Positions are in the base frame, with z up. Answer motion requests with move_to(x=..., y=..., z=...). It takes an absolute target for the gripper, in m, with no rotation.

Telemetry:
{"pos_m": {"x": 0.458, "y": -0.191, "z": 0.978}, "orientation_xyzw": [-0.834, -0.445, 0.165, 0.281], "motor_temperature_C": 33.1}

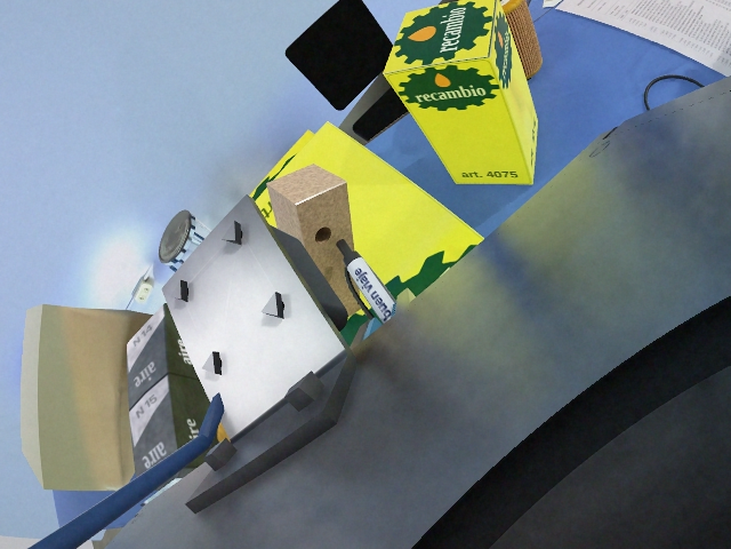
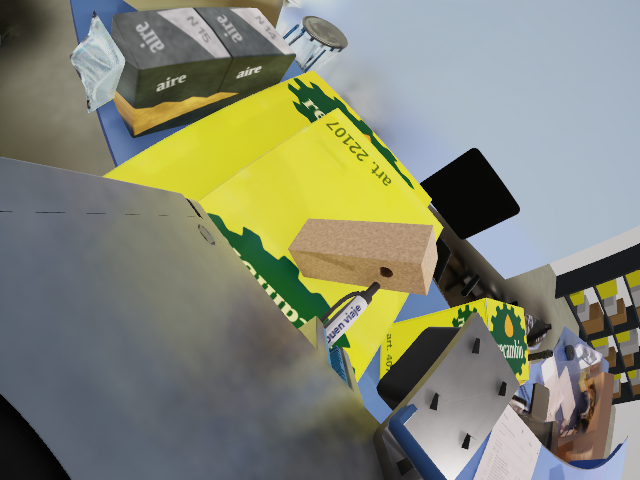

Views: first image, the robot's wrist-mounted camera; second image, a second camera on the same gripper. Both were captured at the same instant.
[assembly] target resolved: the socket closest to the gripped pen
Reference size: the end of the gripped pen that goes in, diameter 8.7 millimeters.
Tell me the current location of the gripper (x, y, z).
{"x": 0.458, "y": -0.191, "z": 0.978}
